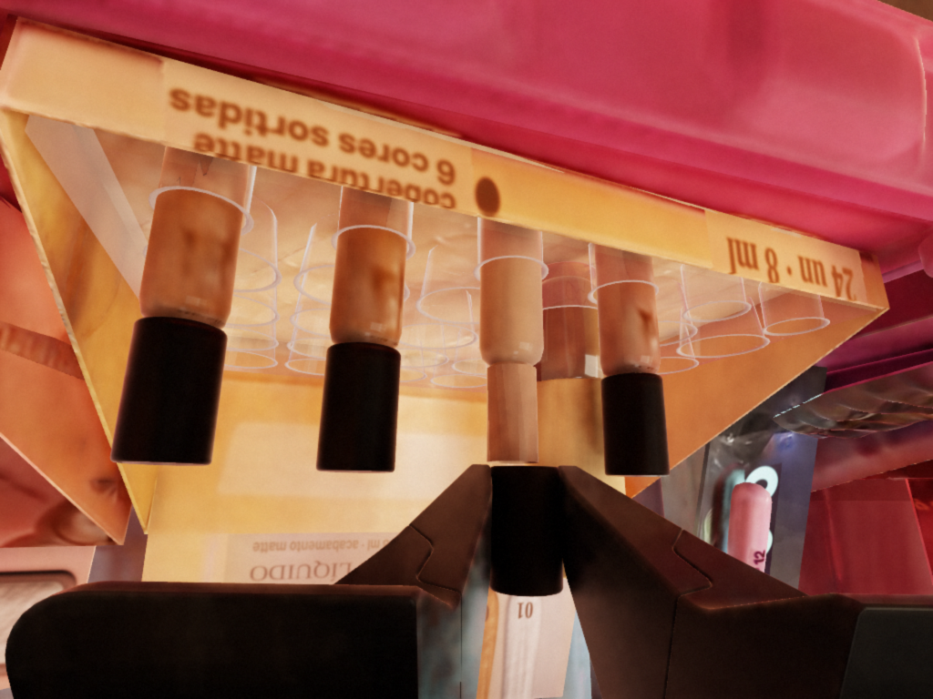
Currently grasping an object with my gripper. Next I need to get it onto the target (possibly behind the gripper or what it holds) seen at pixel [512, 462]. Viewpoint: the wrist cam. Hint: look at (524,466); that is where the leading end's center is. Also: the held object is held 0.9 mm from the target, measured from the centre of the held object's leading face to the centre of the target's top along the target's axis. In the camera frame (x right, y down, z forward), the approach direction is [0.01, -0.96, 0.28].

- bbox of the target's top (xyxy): [486, 460, 538, 463]
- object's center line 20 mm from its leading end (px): (525,568)
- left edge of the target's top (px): (486,462)
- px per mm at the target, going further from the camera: 0.3
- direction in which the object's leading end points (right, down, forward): [0.01, -0.96, 0.27]
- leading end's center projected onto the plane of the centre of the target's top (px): (524,462)
